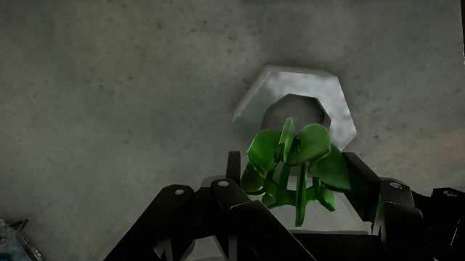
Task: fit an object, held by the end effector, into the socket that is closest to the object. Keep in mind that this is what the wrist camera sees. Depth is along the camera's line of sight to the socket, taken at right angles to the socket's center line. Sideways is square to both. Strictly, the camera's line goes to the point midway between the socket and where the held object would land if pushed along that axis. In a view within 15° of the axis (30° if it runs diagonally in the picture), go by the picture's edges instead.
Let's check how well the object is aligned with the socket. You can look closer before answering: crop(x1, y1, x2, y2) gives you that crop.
crop(210, 60, 390, 240)
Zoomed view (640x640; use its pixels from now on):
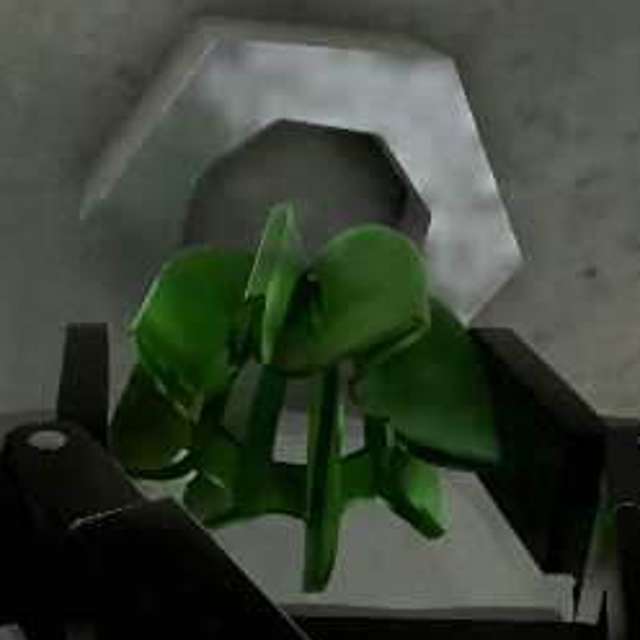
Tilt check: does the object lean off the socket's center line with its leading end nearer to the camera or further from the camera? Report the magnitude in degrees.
Nearer, 5°
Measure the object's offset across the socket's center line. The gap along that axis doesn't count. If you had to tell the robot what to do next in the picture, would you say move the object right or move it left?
I'd say move it right.
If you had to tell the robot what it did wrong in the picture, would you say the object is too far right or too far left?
I'd say it's too far left.
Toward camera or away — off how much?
2.2 mm away from the camera.
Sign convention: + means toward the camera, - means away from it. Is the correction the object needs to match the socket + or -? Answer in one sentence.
The correction is +.
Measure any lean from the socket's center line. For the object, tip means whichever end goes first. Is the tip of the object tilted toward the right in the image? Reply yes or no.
yes
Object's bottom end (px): (311, 277)
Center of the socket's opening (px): (301, 242)
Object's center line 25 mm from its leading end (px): (300, 357)
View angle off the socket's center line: 22°
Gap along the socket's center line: 12.9 mm
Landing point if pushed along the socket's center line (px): (300, 254)
